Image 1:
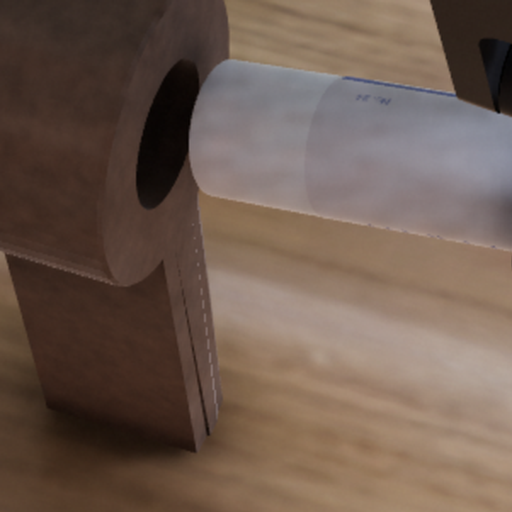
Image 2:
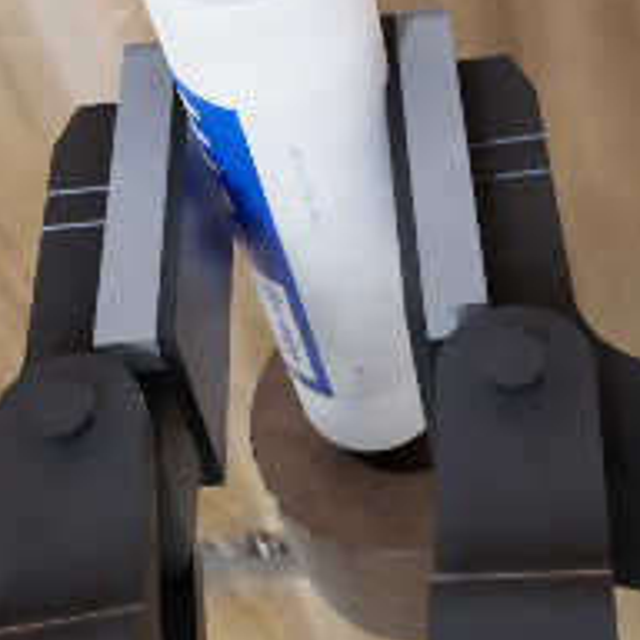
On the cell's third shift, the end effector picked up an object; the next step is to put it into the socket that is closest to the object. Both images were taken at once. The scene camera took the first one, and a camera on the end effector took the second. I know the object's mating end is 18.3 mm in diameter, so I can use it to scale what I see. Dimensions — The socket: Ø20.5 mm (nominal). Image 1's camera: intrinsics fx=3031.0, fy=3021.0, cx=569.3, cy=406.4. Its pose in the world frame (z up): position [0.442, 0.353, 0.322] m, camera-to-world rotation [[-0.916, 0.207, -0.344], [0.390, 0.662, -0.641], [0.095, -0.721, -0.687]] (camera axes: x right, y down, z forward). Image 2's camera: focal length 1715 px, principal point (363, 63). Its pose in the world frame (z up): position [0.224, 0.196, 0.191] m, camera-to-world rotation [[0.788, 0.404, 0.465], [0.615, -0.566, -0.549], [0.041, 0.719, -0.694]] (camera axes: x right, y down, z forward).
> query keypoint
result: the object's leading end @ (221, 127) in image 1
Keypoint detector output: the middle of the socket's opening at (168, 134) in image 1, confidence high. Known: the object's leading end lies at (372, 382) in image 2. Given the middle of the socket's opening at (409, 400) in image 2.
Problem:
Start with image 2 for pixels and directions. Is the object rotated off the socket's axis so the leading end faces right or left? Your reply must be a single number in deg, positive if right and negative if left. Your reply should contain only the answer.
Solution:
-1
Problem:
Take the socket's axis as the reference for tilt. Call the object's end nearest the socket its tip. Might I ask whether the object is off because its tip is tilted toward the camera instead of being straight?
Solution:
No
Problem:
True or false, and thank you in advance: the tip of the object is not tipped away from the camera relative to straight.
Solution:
False
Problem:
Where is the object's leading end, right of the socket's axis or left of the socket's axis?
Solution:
Left
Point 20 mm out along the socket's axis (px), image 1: (311, 174)
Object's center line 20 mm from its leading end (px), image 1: (359, 151)
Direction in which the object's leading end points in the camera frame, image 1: [-0.93, -0.18, 0.33]
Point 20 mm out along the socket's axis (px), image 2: (380, 310)
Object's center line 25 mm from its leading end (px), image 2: (347, 295)
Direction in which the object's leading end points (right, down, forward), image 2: [0.12, 0.54, 0.83]
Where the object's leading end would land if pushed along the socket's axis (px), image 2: (381, 407)
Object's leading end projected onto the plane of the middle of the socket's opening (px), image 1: (179, 115)
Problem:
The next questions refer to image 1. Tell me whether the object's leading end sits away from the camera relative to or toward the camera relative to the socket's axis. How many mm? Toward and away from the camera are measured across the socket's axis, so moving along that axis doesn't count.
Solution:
2.5 mm away
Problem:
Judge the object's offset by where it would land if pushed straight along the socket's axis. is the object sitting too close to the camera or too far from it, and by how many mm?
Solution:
too far from the camera, 2.5 mm
